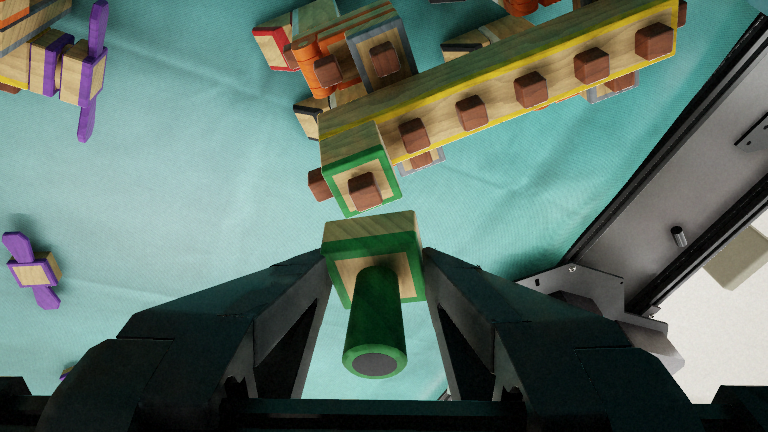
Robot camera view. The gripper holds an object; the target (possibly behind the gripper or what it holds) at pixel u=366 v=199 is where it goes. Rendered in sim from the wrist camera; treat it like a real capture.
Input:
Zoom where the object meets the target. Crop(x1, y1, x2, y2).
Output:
crop(220, 70, 570, 420)
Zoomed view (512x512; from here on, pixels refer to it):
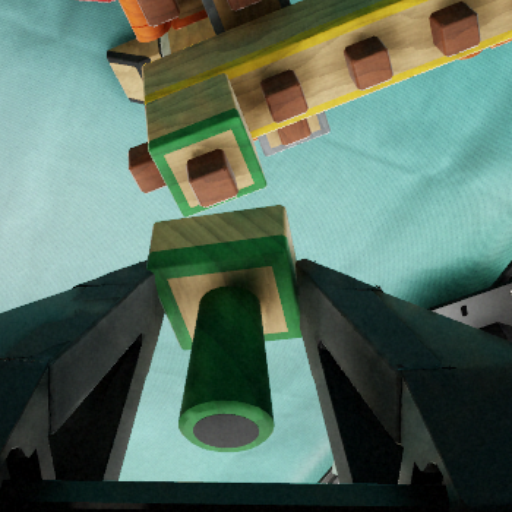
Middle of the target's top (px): [214, 189]
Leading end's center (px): [231, 256]
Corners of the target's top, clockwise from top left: [188, 181], [226, 167], [239, 196], [203, 210]
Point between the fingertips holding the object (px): [231, 268]
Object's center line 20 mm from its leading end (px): [229, 320]
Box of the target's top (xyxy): [188, 167, 239, 210]
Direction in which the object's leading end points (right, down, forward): [0.01, -0.68, 0.73]
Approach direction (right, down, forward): [-0.15, -0.60, 0.78]
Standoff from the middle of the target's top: 50.0 mm
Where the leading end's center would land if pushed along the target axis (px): [208, 149]
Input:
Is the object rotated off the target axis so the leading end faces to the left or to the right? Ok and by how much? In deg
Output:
Right, 10°
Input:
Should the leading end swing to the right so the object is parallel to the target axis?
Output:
No
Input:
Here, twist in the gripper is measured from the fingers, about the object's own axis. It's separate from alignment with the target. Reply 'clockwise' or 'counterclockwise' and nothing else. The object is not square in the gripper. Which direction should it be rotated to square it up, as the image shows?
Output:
clockwise
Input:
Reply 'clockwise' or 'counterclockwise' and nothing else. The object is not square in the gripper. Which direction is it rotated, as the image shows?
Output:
counterclockwise
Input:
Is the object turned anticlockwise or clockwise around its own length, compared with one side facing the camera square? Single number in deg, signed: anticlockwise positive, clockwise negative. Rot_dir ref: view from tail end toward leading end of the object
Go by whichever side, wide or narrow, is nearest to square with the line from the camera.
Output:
13
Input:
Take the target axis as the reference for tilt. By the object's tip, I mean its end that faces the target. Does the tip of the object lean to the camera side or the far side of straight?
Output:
It leans to the camera side, by 4°.
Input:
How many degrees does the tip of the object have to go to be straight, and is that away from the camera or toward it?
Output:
4°, away from the camera
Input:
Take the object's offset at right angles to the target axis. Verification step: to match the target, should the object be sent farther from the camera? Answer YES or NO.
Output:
YES
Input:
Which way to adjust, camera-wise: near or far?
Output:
Far.
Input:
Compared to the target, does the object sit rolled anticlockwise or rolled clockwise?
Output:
Clockwise
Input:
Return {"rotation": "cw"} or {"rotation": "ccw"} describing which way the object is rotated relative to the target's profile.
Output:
{"rotation": "cw"}
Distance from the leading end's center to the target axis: 15.2 mm
